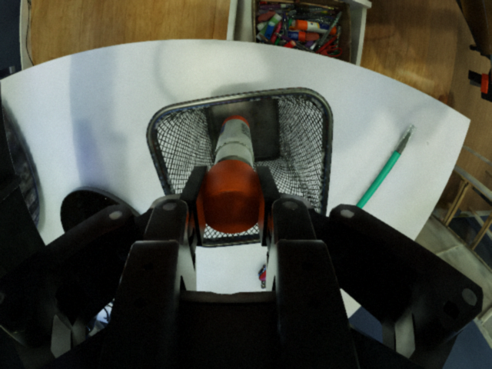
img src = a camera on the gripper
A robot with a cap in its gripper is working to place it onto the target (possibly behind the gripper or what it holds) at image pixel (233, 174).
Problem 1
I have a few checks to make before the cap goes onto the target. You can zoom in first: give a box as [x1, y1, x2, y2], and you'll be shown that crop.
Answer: [180, 130, 280, 230]
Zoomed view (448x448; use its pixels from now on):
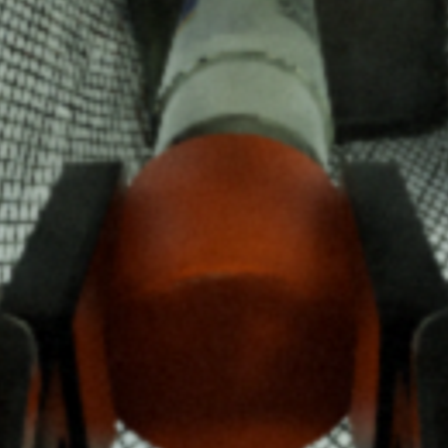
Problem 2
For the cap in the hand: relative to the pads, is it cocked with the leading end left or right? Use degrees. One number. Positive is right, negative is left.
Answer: 0
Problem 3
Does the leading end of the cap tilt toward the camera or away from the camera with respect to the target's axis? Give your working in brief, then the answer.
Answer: If it were straight, the cap would be seen about 30° from end-on
It's seen about 35° from end-on
Its tail end leans 35 - 30 = 5° away from the camera, so its leading end points toward the camera
=> Toward
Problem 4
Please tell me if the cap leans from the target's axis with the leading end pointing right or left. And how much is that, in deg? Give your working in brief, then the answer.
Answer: Leading end at (232, 232)
20 mm back along its center line: (230, 345)
If it were straight, that would be at (227, 332)
The difference has a component of 3.5 px right
At about 9.83 px/mm, that's 3.5 / 9.83 = 0.4 mm
Its tail end leans asin(0.4 / 20) = 1° that way, so its leading end points left
=> 1° left
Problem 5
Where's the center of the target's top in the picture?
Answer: (238, 198)
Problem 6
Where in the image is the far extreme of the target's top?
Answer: (234, 275)
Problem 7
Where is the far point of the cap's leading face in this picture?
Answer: (228, 320)
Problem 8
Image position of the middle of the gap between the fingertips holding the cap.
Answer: (231, 241)
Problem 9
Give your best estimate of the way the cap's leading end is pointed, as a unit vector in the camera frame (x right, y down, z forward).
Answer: [-0.04, -0.59, 0.81]
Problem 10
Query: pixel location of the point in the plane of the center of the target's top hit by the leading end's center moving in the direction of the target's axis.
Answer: (235, 186)
